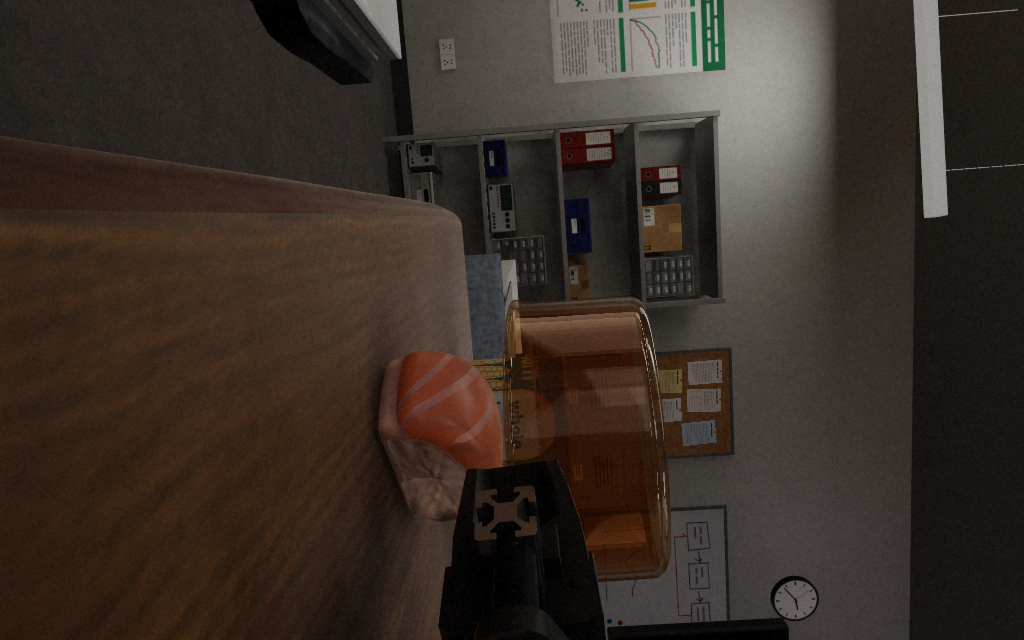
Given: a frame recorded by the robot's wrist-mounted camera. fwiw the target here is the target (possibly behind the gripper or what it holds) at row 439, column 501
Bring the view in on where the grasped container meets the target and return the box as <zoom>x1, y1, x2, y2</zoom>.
<zoom>460, 190, 910, 640</zoom>
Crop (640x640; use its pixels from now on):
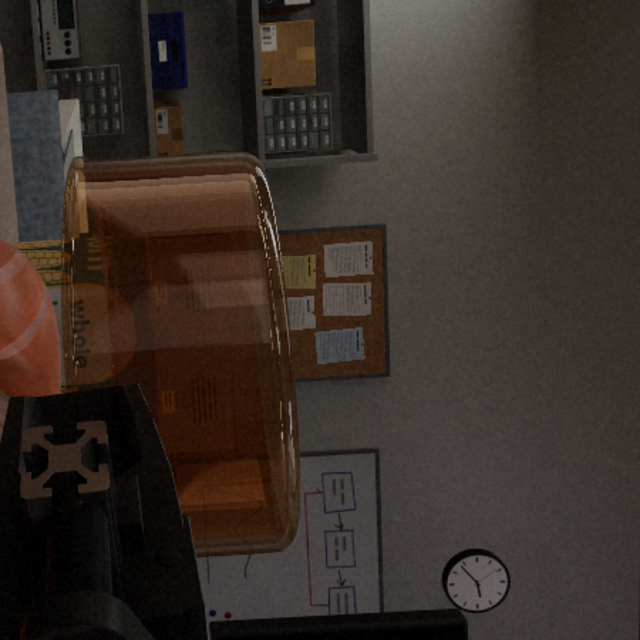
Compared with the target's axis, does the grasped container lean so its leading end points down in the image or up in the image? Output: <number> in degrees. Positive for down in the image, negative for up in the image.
0
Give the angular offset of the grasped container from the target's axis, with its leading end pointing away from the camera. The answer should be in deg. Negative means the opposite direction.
5
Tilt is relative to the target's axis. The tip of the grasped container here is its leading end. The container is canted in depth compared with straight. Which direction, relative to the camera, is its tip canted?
Away from the camera
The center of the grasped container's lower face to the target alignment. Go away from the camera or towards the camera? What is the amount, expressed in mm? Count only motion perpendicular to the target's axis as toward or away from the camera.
Unclear from this view: somewhere between 13.0 mm towards and 7.0 mm away. I'd look again from closer, or from another side.
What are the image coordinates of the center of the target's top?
(59, 354)
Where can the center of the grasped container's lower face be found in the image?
(91, 354)
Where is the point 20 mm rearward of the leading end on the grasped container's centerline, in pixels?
(186, 348)
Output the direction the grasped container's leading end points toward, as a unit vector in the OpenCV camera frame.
[-0.99, 0.08, 0.12]
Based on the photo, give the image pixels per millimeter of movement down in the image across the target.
4.8
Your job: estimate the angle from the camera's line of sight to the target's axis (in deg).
86
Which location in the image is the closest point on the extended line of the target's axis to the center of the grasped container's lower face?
(91, 352)
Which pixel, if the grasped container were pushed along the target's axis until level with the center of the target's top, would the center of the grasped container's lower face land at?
(60, 356)
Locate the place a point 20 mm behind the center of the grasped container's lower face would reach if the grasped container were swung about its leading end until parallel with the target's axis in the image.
(185, 348)
